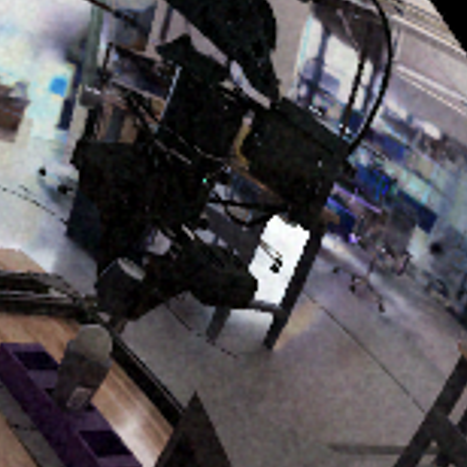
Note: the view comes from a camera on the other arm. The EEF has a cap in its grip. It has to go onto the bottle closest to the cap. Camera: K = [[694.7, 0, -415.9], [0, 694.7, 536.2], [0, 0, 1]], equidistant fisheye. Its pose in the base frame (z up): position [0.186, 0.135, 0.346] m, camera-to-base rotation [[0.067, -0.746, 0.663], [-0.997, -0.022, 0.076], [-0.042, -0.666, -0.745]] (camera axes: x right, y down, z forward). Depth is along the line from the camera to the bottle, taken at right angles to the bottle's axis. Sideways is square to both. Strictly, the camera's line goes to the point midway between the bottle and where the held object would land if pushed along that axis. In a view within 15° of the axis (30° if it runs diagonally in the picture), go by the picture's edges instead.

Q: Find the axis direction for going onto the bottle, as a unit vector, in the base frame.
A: [0.00, 0.00, -1.00]

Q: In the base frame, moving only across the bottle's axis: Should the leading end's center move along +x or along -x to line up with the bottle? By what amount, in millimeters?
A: Can't tell exactly from this view: somewhere between 9.0 mm -x and 6.0 mm +x. A closer look or another angle would help.

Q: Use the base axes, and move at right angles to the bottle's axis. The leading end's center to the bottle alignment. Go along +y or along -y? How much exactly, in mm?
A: Can't tell exactly from this view: somewhere between 1.0 mm +y and 15.0 mm +y. A closer look or another angle would help.

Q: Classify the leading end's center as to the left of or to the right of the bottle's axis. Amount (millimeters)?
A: Can't tell exactly from this view: somewhere between 2.0 mm left and 10.0 mm right. A closer look or another angle would help.

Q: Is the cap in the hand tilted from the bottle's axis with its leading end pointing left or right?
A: Left

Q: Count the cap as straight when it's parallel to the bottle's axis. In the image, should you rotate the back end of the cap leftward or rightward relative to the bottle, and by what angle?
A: Leftward, 6.9°

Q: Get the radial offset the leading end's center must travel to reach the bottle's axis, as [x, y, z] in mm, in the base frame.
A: [2.3, 3.4, 0.0]

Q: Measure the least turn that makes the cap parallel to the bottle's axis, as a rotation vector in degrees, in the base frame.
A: [-2, 9, 0]
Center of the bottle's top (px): (100, 327)
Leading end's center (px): (116, 298)
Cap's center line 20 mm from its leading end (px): (127, 280)
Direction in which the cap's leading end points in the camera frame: [0.02, 0.55, 0.84]
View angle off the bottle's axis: 68.5°
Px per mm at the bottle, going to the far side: 0.4

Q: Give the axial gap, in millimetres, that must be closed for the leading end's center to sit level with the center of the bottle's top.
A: Can't tell exactly at this size: roughly 3 to 68 mm. A closer look would settle it.
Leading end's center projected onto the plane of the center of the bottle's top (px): (104, 329)
